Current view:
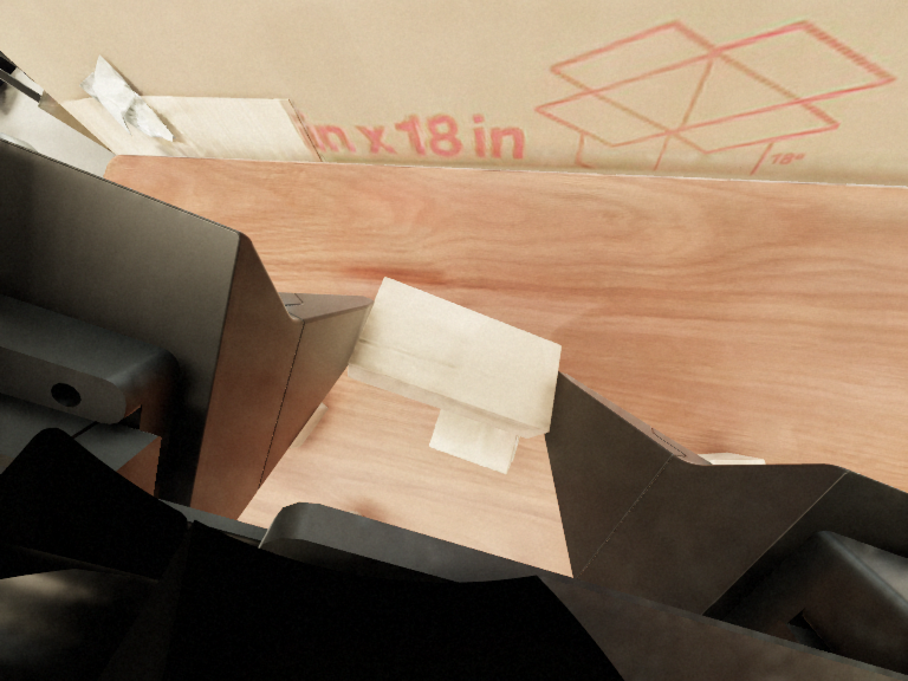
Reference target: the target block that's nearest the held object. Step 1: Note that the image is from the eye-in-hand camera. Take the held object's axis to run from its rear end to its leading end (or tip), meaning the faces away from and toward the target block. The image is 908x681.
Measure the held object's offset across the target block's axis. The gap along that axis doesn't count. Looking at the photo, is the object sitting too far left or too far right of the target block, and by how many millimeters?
Too far left, 5.7 mm
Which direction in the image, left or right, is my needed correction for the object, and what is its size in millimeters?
Right, 5.7 mm
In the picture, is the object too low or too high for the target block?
It's too high in the picture.
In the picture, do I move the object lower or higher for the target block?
Move it lower in the picture.
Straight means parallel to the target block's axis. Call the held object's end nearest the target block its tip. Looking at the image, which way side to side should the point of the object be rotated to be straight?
Right
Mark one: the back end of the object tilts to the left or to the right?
right
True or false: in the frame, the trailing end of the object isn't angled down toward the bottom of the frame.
True
